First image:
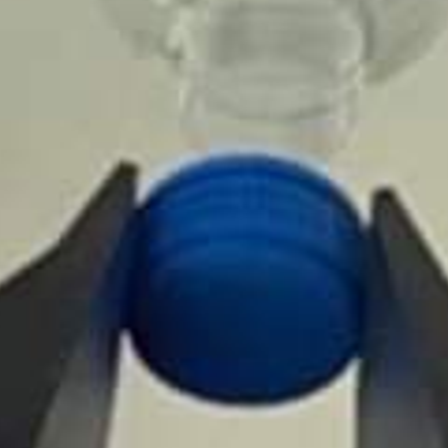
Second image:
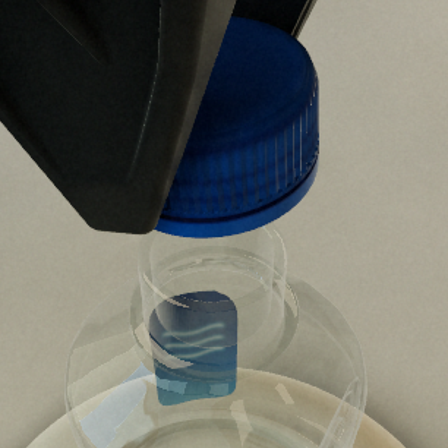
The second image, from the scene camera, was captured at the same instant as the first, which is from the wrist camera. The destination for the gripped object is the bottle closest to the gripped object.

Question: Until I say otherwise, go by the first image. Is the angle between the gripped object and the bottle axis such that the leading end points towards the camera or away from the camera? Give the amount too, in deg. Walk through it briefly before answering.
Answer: Leading end at (248, 244)
10 mm back along its center line: (246, 298)
If it were straight, that would be at (246, 302)
The difference has a component of 3.8 px towards the camera
At about 4.97 px/mm, that's 3.8 / 4.97 = 0.8 mm
Its back end leans asin(0.8 / 10) = 5° that way, so its leading end points away from the camera
=> 5° away

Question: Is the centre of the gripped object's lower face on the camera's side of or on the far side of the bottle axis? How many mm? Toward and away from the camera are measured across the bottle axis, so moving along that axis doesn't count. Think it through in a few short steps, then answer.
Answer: The first image: leading end at (248, 244), bottle at (269, 118)
The second image: leading end at (212, 164), bottle at (211, 252)
Let g be the gap along the axis, d the offset away from the first image's camera, and s the offset to the right in the first image
s ≈ -2.3 mm
In the first image it looks 16.9 mm out along the axis: 0.68 g + 0.73 d + 0.01 s = 16.9
In the second image it looks 13.3 mm out along the axis: 0.67 g - 0.35 d + 0.65 s = 13.3
Solving: g = 23.0 mm, d = 1.8 mm
=> 1.8 mm to the far side
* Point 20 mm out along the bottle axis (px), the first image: (266, 220)
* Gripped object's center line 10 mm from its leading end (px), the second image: (206, 110)
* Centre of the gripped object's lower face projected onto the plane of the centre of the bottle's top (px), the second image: (214, 264)
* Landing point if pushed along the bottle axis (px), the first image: (253, 125)

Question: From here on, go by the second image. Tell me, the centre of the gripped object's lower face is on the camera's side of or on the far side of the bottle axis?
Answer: Camera's side

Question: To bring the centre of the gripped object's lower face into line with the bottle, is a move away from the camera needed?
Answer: Yes

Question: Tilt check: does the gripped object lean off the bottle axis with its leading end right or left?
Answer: Right

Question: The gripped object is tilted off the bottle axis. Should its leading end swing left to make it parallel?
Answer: Yes
